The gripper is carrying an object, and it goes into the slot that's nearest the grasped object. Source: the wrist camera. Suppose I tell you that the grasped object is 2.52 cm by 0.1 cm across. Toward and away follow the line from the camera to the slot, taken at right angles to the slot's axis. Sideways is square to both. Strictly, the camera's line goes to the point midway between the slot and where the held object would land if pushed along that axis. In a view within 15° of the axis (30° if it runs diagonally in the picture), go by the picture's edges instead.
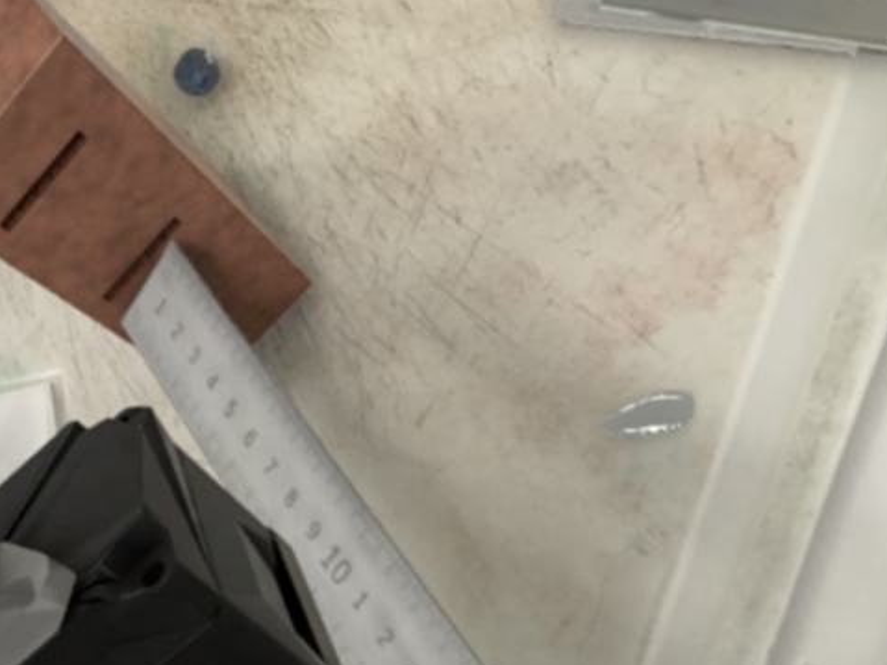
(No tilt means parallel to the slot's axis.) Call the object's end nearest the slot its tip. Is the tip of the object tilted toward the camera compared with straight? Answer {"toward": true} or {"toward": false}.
{"toward": false}
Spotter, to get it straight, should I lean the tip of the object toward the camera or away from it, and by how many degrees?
Toward the camera, 5°
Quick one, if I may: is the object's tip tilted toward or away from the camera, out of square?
Away
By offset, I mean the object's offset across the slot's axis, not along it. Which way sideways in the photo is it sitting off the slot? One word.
left
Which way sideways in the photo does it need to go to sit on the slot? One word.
right
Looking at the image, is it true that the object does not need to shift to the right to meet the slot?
No
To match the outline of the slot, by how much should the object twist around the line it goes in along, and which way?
Clockwise, 12°.
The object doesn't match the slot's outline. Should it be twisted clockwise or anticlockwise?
clockwise
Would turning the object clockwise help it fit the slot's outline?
Yes.
